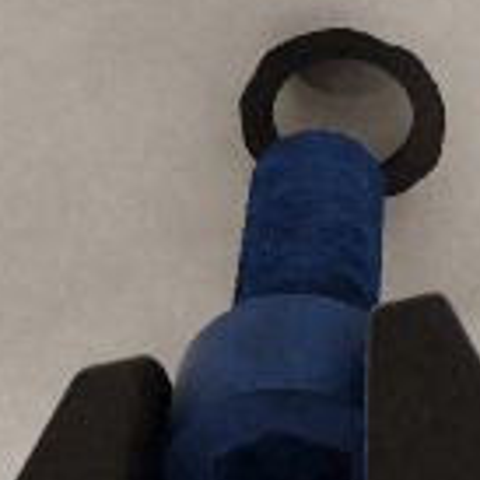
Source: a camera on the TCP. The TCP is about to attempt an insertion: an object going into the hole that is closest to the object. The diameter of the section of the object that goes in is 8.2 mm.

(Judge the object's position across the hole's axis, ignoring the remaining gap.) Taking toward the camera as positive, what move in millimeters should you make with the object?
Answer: 1.7 mm
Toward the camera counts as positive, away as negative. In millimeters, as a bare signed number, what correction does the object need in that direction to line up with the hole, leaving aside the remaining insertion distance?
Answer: 1.7
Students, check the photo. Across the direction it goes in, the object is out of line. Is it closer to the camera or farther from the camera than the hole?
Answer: Farther
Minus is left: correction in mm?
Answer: 1.3 mm
